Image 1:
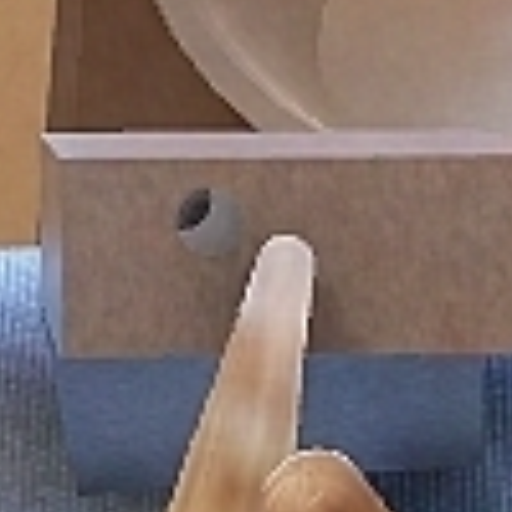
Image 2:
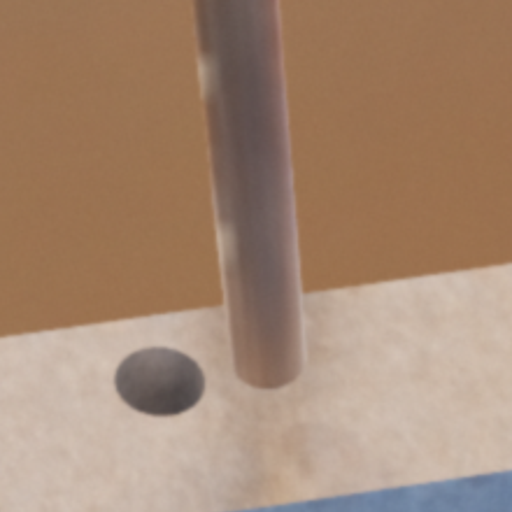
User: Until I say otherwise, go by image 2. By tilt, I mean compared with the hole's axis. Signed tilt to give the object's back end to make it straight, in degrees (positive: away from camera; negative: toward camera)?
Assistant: +7°
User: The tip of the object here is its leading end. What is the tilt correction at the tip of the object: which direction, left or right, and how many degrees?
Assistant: Left, 7°
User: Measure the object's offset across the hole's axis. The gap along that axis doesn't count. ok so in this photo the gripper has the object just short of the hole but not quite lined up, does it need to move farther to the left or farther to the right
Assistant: farther to the left
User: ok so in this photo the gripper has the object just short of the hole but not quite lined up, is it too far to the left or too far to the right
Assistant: too far to the right
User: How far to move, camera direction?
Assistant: 1 mm away from the camera.
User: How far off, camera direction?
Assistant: 1 mm too close to the camera.
